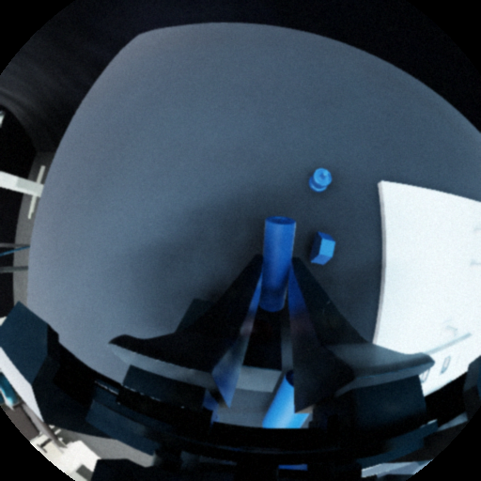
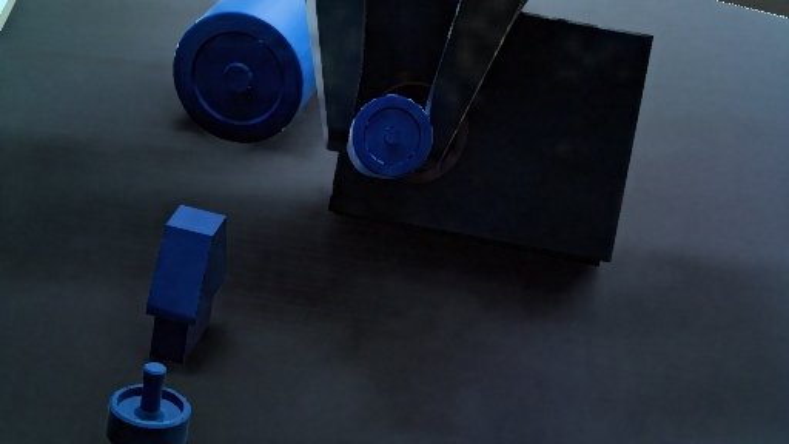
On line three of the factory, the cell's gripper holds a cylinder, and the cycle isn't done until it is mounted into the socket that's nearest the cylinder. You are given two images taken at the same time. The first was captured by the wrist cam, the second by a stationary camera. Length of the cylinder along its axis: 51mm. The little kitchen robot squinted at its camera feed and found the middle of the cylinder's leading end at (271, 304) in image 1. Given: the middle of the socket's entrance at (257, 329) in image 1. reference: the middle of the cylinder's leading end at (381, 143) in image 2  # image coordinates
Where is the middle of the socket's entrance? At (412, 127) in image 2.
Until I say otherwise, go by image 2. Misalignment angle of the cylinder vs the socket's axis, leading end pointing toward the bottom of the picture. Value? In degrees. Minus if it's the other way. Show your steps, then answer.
Leading end at (381, 143)
50 mm back along its center line: (392, 136)
If it were straight, that would be at (371, 140)
The difference has a component of 3.7 px toward the top of the picture
At about 5.63 px/mm, that's 3.7 / 5.63 = 0.7 mm
Its tail end leans asin(0.7 / 50) = 1° that way, so its leading end points toward the bottom of the picture
So: +1
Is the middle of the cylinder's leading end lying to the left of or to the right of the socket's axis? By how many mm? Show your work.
Leading end at (381, 143), socket at (412, 127)
Gap along the axis ≈ 17.2 mm
Pushed straight in, it lands at (384, 143)
Its miss has a component of 28.0 px to the left
Scale that way ≈ 4.67 px/mm
Offset = 28.0 / 4.67 = 6.0 mm
So: left, 6.0 mm
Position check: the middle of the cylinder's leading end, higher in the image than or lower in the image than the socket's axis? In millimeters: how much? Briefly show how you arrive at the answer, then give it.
Leading end at (381, 143), socket at (412, 127)
Gap along the axis ≈ 17.2 mm
Pushed straight in, it lands at (384, 143)
Its miss has a component of 16.2 px toward the bottom of the picture
Scale that way ≈ 4.68 px/mm
Offset = 16.2 / 4.68 = 3.5 mm
So: lower, 3.5 mm
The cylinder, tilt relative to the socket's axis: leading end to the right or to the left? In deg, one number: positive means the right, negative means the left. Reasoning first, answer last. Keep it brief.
Leading end at (381, 143)
50 mm back along its center line: (392, 136)
If it were straight, that would be at (371, 140)
The difference has a component of 20.9 px to the right
At about 5.62 px/mm, that's 20.9 / 5.62 = 3.7 mm
Its tail end leans asin(3.7 / 50) = 4° that way, so its leading end points to the left
So: -4
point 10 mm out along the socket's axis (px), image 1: (259, 318)
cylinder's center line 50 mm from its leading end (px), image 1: (280, 220)
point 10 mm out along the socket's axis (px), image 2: (411, 126)
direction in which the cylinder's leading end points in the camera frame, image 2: [-0.04, -0.02, 1.00]
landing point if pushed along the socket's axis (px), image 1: (266, 325)
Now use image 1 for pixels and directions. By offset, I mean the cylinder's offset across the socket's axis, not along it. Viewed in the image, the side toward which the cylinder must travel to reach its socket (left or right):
Left
